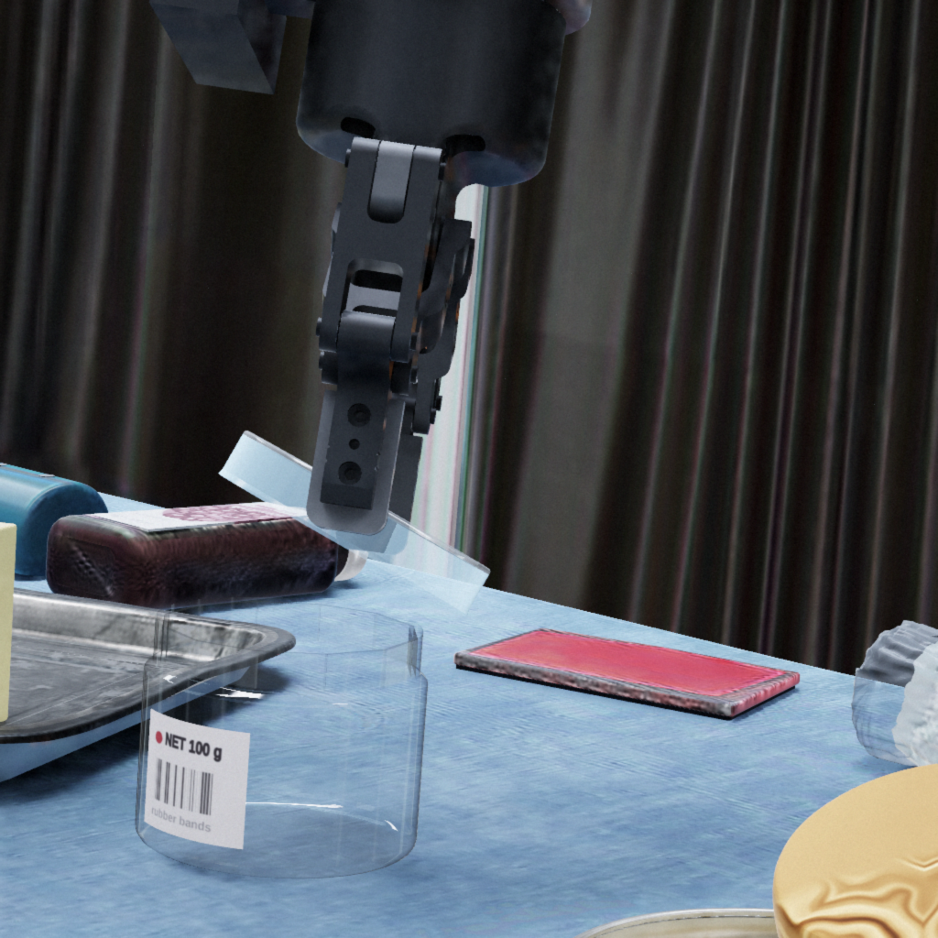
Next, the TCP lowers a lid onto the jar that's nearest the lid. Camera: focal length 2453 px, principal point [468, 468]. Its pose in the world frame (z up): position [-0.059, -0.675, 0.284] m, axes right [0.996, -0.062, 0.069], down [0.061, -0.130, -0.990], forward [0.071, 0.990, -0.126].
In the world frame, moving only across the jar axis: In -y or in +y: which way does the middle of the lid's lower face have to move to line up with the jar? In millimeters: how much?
1.4 mm +y

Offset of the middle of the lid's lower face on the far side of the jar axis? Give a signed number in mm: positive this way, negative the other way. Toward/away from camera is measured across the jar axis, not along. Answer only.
-1.3

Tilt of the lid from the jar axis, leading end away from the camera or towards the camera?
Towards

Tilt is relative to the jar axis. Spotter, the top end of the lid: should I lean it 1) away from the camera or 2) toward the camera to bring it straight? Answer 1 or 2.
2

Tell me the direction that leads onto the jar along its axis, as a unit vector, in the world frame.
[0.00, 0.00, -1.00]

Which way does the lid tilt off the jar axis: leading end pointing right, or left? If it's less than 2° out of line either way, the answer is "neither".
Left

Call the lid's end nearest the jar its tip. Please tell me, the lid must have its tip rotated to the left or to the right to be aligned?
To the right.

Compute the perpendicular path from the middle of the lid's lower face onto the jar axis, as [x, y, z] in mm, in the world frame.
[-13.8, 1.4, 0.0]

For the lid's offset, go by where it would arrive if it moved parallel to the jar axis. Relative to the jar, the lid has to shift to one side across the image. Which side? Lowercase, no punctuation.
left

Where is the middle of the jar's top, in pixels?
[290, 625]

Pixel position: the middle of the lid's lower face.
[343, 544]

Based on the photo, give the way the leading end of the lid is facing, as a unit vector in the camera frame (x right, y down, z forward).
[-0.50, 0.87, -0.04]

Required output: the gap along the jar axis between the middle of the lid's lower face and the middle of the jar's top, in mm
25.3

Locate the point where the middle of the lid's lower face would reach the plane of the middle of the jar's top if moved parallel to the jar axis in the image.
[337, 629]
